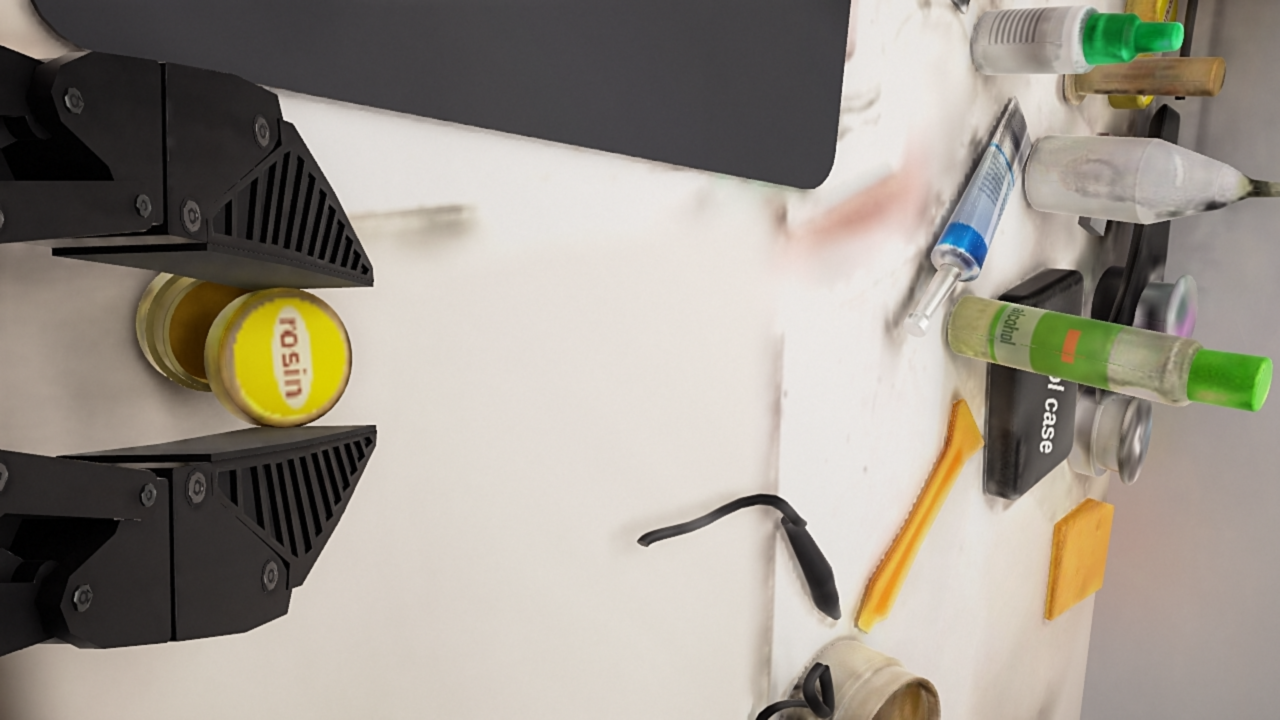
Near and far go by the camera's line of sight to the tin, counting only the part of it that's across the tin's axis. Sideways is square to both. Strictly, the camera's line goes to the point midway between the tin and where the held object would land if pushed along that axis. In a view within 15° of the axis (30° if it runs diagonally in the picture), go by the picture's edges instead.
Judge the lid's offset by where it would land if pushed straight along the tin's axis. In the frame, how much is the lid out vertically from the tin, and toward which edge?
1.0 mm, toward the bottom edge
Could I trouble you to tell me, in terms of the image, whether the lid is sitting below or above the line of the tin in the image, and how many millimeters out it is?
Below, 1.0 mm
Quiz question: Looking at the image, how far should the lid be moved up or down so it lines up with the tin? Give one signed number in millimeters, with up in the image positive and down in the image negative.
+1.0 mm
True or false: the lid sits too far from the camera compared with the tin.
True
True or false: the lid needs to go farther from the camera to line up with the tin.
False
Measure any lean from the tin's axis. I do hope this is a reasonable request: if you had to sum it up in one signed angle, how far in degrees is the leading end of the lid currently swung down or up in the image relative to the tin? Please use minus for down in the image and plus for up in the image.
-13°
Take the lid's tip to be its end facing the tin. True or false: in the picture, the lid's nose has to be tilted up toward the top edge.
True
